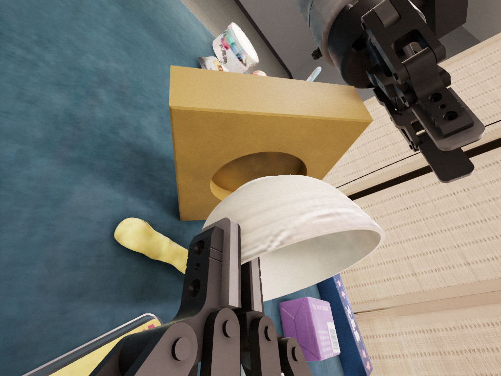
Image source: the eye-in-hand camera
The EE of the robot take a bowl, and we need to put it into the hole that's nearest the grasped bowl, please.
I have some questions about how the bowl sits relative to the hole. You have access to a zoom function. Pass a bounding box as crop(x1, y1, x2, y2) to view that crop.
crop(130, 80, 400, 350)
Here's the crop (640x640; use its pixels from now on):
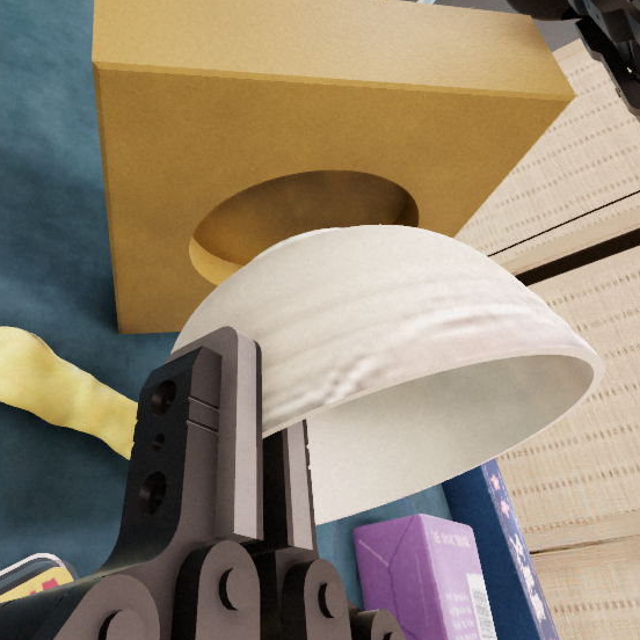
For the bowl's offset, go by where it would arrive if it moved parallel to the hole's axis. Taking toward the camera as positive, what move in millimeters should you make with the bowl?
-17.5 mm
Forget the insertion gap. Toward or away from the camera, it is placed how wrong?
Too much toward the camera
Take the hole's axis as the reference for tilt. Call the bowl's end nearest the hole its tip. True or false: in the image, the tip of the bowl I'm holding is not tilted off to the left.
False
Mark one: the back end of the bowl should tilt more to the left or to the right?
left
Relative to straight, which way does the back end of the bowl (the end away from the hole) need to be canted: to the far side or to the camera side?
Far side
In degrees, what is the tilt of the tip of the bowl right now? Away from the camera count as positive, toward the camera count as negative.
+5°
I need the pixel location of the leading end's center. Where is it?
(308, 280)
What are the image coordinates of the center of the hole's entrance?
(305, 244)
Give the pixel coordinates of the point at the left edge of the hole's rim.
(193, 265)
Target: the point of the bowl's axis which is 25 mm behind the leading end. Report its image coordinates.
(333, 348)
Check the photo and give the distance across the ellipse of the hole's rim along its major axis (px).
233
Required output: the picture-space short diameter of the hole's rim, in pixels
120
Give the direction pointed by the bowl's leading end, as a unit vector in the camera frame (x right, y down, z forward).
[-0.28, -0.78, 0.57]
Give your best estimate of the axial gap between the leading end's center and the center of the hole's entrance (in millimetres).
23.8
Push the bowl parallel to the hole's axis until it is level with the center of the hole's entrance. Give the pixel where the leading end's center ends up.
(296, 219)
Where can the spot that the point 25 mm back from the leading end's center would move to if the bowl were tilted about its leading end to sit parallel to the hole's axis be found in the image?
(322, 354)
